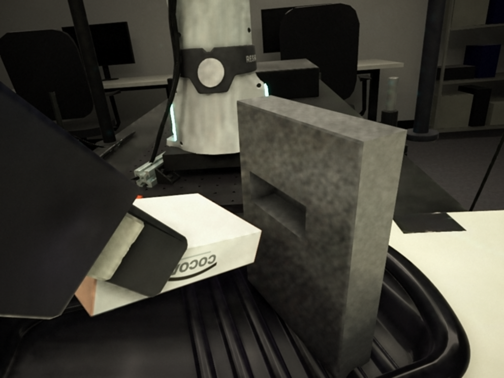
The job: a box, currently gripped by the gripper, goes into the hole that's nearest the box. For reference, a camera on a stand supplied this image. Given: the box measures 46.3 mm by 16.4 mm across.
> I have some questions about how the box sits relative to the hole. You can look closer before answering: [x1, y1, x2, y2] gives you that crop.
[130, 120, 360, 350]
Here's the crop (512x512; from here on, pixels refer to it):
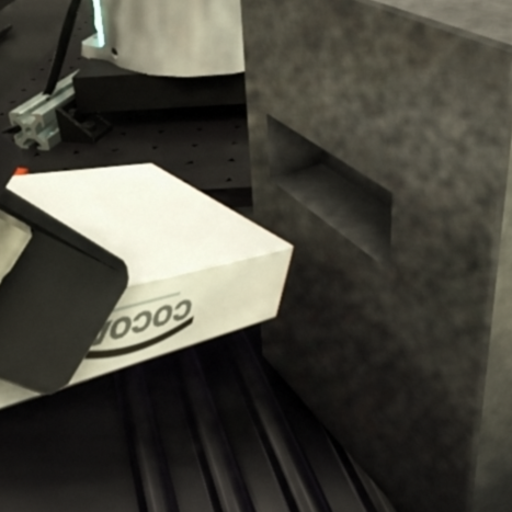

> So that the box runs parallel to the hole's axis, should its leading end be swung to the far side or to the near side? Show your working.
If it were straight, the box would be seen about 70° from end-on
It's seen about 48° from end-on
Its rear end leans 70 - 48 = 22° to the near side, so its leading end points to the far side
Answer: near side

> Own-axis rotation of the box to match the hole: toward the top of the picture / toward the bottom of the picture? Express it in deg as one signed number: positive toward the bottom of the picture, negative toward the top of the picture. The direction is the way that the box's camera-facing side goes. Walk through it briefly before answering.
Across its leading end, its midline runs from (202, 267) to (217, 200)
Matched to the hole, that would run from (203, 268) to (216, 200)
So it's rolled about 2° toward the bottom of the picture
Answer: -2

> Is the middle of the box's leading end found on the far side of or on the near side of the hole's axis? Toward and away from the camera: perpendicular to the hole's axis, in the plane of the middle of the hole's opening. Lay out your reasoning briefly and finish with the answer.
Leading end at (209, 234), hole at (322, 185)
Gap along the axis ≈ 24.7 mm
Pushed straight in, it lands at (304, 202)
Its miss has a component of 23.1 px to the far side
Scale that way ≈ 2.07 px/mm
Offset = 23.1 / 2.07 = 11.2 mm
Answer: far side

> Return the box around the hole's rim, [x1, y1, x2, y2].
[266, 113, 392, 271]

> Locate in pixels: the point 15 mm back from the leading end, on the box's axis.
(156, 245)

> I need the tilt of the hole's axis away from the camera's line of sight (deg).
61

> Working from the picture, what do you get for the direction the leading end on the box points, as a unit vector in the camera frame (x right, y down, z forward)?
[0.67, -0.06, 0.74]
